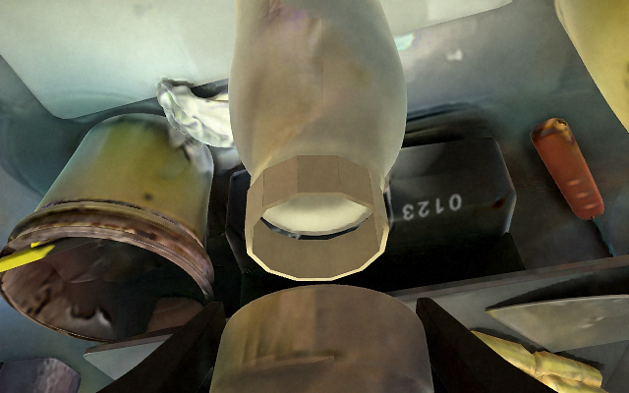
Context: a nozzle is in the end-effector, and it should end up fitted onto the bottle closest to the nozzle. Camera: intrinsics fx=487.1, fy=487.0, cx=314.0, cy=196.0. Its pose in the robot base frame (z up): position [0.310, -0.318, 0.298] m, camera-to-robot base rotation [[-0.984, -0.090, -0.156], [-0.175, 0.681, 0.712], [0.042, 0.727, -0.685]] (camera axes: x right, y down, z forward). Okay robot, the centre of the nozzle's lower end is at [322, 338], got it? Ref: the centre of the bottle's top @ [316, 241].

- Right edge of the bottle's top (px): [388, 237]
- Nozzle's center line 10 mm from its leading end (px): [324, 381]
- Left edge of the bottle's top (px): [244, 245]
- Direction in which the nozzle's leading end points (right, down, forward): [-0.02, -0.66, 0.75]
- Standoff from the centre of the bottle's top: 30.3 mm
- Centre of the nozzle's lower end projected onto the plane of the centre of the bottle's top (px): [316, 232]

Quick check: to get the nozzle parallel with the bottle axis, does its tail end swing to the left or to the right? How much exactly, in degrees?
Right, 1°

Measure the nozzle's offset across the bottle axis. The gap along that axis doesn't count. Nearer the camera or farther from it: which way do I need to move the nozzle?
Farther from it.

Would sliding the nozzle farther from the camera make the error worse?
No

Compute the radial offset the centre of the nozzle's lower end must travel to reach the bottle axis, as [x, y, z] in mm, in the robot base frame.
[-0.8, 3.8, 0.0]

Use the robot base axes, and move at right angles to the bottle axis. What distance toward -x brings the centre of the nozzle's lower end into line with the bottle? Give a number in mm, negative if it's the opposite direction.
0.8

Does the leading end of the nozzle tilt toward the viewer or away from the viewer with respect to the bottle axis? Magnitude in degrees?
Away, 5°

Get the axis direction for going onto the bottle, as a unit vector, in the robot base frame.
[0.00, 0.00, -1.00]

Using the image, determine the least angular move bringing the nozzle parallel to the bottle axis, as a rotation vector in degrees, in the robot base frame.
[-5, -2, 0]
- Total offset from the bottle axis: 3.9 mm
